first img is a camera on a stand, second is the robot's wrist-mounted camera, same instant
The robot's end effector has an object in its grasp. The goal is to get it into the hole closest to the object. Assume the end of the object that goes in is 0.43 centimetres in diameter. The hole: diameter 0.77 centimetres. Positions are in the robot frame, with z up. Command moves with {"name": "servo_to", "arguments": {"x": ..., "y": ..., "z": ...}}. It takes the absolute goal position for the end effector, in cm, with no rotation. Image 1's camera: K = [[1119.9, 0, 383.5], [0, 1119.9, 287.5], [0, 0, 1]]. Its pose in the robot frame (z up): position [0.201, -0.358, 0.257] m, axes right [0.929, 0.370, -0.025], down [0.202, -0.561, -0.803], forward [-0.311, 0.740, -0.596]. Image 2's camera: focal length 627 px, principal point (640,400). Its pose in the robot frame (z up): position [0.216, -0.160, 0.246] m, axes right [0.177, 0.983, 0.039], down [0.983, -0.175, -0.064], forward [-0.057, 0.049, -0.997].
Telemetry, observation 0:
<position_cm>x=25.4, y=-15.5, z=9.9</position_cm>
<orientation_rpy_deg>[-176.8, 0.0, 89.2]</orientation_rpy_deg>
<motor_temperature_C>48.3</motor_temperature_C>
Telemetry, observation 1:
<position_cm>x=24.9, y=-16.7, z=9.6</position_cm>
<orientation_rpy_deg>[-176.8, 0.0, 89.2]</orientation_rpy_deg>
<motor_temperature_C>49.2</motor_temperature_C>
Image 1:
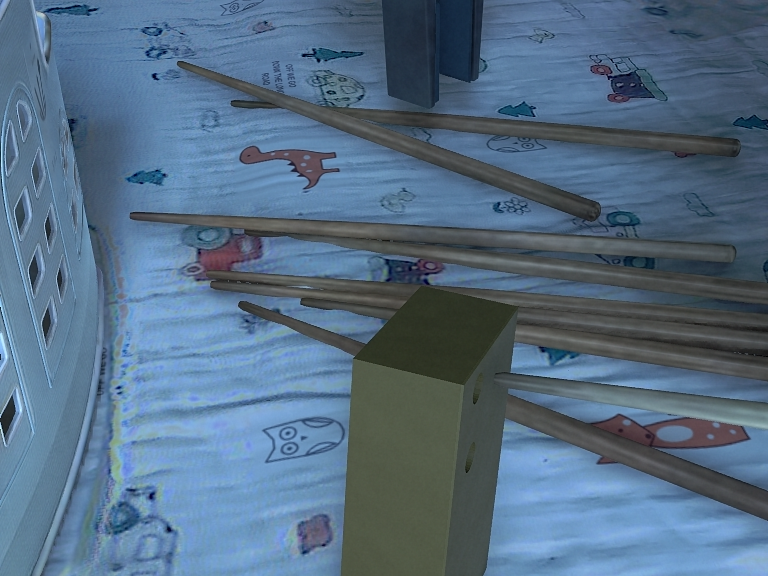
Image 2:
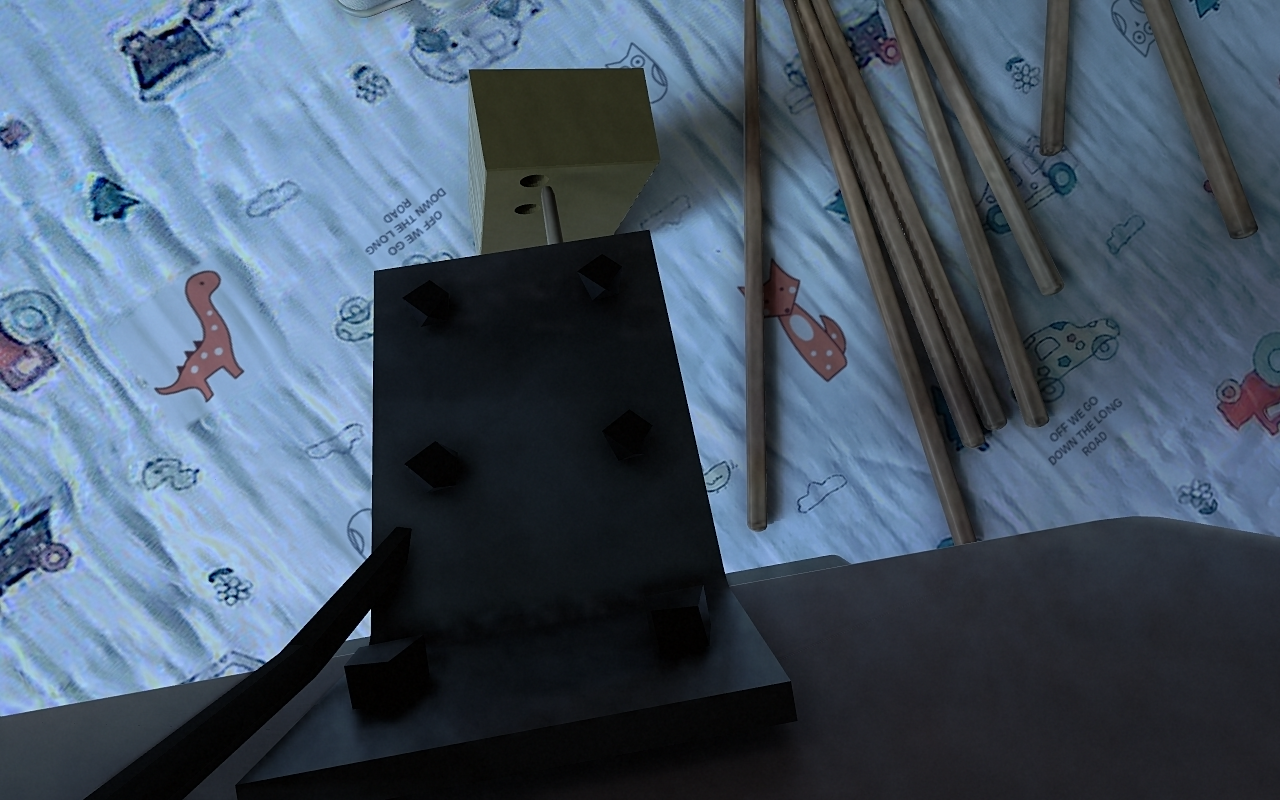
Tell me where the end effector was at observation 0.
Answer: x=25.4, y=-15.5, z=9.9

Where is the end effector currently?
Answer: x=24.9, y=-16.7, z=9.6

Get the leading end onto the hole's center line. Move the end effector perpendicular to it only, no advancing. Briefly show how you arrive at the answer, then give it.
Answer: Now at x=24.9, y=-16.7, z=9.6
Move by x=0.0, y=-0.3, z=-0.2
x: 24.9 + 0.0 = 24.9
y: -16.7 - 0.3 = -17.0
z: 9.6 - 0.2 = 9.4
Answer: {"name": "servo_to", "arguments": {"x": 24.9, "y": -17.0, "z": 9.4}}
